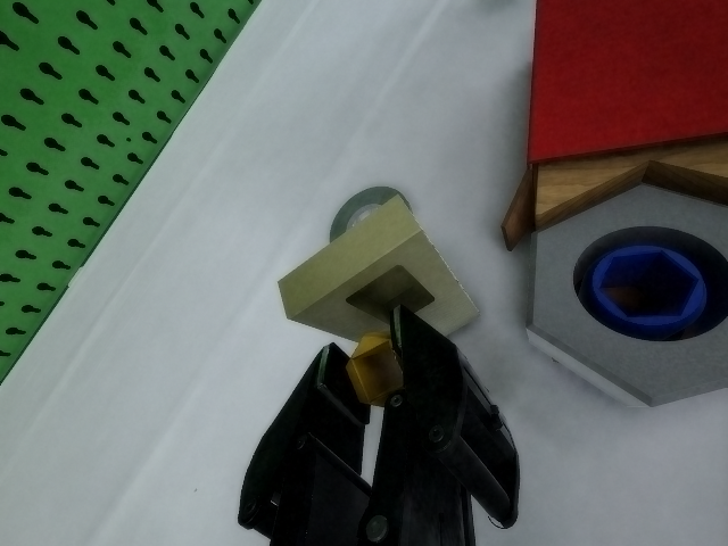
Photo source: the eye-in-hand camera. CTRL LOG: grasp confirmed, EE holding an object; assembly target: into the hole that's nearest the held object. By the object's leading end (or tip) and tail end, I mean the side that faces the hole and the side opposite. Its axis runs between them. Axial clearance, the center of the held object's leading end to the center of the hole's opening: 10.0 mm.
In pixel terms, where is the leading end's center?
[384, 331]
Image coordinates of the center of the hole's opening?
[395, 300]
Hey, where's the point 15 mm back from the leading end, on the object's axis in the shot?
[398, 363]
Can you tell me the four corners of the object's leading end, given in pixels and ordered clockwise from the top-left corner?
[355, 337], [368, 330], [404, 326], [395, 331]
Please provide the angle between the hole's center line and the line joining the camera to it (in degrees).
64°
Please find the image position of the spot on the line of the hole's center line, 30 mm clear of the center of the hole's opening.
[425, 360]
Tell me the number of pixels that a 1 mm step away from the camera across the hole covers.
1.0
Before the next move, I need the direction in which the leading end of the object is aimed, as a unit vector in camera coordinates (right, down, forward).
[-0.41, -0.86, 0.31]
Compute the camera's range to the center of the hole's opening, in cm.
14.1 cm
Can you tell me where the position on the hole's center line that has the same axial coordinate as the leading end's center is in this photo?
[404, 318]
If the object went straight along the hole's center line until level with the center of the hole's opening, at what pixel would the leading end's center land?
[375, 312]
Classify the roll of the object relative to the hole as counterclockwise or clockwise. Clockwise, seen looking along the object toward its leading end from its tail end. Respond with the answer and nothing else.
Counterclockwise
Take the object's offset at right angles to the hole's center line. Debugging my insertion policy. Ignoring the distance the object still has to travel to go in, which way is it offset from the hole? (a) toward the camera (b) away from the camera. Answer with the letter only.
b
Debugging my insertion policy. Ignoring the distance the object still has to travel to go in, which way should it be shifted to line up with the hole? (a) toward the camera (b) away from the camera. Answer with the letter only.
a
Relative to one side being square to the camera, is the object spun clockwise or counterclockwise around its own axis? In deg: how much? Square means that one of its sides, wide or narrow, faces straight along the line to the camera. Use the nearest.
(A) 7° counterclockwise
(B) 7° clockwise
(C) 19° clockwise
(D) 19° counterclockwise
D
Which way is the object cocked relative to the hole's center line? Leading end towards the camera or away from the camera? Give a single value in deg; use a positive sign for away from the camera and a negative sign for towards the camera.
-15
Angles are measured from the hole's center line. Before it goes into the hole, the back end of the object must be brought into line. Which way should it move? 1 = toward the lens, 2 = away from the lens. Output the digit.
1
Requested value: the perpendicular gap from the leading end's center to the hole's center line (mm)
11 mm
